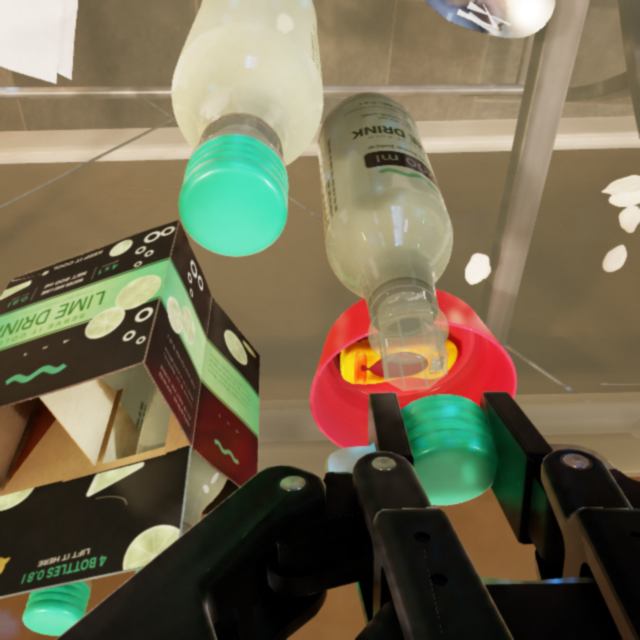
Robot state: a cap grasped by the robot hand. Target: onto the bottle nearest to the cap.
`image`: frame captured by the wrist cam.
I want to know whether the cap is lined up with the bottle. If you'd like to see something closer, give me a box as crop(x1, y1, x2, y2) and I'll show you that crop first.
crop(330, 290, 570, 530)
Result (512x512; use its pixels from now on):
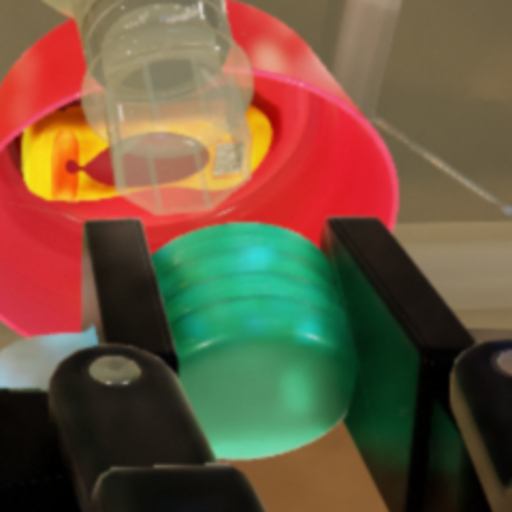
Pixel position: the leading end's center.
[228, 289]
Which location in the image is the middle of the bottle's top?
[183, 166]
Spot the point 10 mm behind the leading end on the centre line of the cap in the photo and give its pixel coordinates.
[242, 353]
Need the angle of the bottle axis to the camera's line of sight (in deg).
46
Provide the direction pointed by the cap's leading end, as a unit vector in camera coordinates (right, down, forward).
[-0.03, -0.64, 0.77]
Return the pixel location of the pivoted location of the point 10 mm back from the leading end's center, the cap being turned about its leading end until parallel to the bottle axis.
[242, 354]
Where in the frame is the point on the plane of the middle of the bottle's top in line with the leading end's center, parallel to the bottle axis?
[197, 155]
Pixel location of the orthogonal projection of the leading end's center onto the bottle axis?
[211, 300]
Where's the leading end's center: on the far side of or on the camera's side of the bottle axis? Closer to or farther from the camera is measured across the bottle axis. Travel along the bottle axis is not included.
Camera's side
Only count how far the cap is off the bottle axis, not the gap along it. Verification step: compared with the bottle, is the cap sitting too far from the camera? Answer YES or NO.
NO
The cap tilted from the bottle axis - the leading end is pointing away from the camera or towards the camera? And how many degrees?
1° away
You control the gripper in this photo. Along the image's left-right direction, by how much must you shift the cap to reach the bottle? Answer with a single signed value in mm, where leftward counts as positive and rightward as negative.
+2 mm
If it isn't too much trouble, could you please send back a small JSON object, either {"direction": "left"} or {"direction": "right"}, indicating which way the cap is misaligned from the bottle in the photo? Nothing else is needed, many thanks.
{"direction": "right"}
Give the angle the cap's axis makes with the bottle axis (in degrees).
1
